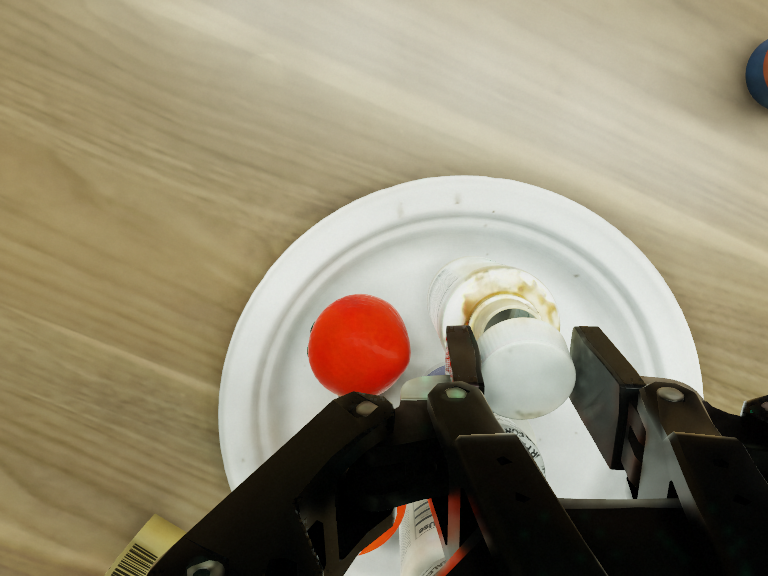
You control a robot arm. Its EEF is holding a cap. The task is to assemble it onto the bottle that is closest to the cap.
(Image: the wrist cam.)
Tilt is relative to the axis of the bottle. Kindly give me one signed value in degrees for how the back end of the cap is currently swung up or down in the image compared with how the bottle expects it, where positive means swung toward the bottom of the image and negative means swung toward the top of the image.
+22.4°

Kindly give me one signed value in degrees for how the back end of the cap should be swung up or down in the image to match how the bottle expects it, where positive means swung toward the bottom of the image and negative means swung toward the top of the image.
-22.4°

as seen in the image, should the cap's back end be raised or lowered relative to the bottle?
it should be raised.

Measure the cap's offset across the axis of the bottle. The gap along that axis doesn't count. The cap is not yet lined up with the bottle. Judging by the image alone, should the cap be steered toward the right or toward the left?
Toward the right

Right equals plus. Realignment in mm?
3 mm

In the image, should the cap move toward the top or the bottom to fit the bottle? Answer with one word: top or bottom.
top

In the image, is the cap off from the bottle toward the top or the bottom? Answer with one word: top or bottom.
bottom

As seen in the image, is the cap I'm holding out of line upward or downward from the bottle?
downward
